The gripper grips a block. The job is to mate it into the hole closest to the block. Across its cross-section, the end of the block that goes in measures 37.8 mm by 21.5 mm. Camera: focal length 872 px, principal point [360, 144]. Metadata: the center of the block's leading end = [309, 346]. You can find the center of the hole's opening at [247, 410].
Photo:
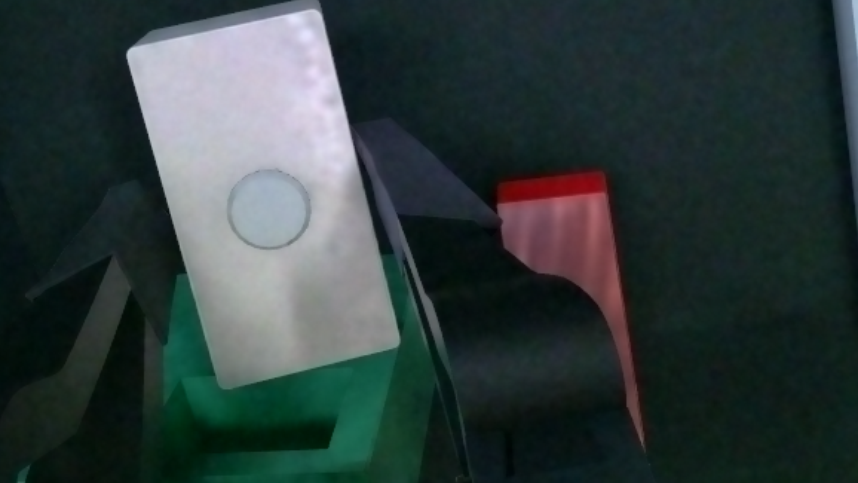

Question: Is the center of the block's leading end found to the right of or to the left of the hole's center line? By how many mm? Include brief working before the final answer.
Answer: Leading end at [309, 346], hole at [247, 410]
Gap along the axis ≈ 11.4 mm
Pushed straight in, it lands at [321, 390]
Its miss has a component of 76.2 px to the right
Scale that way ≈ 4.68 px/mm
Offset = 76.2 / 4.68 = 16.3 mm
Answer: right, 16.3 mm

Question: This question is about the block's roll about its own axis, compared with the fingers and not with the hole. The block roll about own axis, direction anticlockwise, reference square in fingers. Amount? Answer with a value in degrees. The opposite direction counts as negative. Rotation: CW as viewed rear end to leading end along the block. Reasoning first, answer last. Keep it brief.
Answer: Across its leading end, its midline runs from [224, 364] to [394, 328]
Square in the fingers, that would run from [224, 363] to [394, 329]
So it's rolled about 2° anticlockwise
Answer: 2

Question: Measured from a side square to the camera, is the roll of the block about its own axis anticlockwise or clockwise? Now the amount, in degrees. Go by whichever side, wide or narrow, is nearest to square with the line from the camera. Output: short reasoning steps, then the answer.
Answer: Across its leading end, its midline runs from [224, 364] to [394, 328]
Square to the camera, that would run from [224, 369] to [392, 324]
So it's rolled about 6° clockwise
Answer: clockwise, 6 degrees

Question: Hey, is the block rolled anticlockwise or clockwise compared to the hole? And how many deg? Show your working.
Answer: Across its leading end, its midline runs from [224, 364] to [394, 328]
Matched to the hole, that would run from [229, 352] to [393, 340]
So it's rolled about 16° anticlockwise
Answer: anticlockwise, 16 degrees

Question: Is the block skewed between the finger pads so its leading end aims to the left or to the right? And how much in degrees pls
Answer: left, 1 degree

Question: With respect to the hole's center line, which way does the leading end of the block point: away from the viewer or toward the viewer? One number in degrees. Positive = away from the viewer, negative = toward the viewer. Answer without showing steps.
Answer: -4

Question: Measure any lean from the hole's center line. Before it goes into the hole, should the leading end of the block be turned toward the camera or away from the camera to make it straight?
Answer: away

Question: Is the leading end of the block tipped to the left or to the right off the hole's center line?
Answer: left

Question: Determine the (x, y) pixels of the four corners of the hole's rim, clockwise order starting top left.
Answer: [180, 378], [353, 367], [328, 449], [133, 456]

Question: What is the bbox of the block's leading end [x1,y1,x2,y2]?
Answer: [219, 305, 399, 391]

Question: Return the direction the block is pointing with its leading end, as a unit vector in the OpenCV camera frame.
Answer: [0.20, 0.94, 0.27]

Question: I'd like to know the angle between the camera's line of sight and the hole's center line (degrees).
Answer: 56 degrees

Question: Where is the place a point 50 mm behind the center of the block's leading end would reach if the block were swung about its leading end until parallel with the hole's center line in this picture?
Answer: [250, 129]
